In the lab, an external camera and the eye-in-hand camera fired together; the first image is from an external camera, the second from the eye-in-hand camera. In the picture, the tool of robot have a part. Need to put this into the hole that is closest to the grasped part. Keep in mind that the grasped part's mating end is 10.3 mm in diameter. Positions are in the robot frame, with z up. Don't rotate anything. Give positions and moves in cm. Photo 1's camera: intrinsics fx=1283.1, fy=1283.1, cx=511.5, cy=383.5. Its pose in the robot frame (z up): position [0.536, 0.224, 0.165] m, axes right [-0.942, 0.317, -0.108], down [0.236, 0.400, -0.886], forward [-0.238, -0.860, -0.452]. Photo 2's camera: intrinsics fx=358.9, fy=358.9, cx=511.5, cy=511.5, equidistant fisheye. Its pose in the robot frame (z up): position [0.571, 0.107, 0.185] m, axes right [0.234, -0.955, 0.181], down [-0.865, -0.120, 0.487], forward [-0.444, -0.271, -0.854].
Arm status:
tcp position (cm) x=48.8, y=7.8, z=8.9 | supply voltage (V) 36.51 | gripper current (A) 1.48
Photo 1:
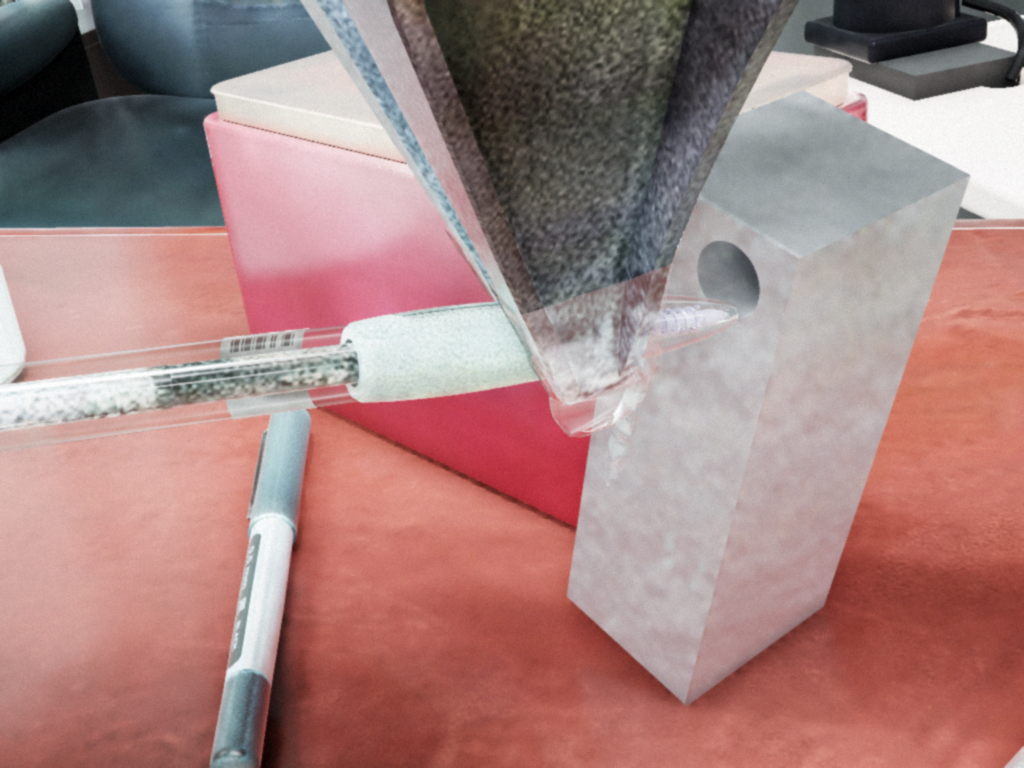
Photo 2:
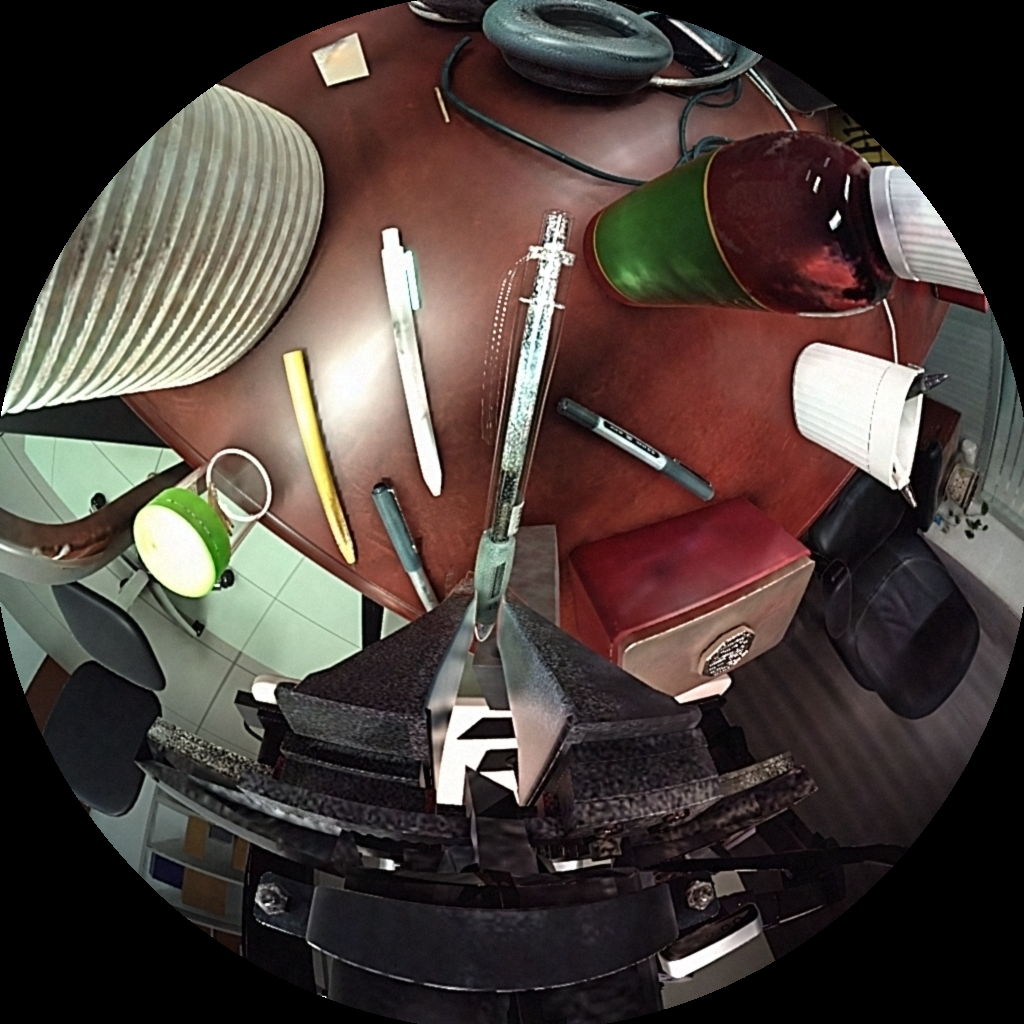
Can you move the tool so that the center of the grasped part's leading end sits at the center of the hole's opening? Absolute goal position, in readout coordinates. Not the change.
x=48.4, y=6.9, z=9.0

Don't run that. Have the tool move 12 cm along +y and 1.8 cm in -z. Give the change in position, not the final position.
x=0.0, y=12.0, z=-1.8
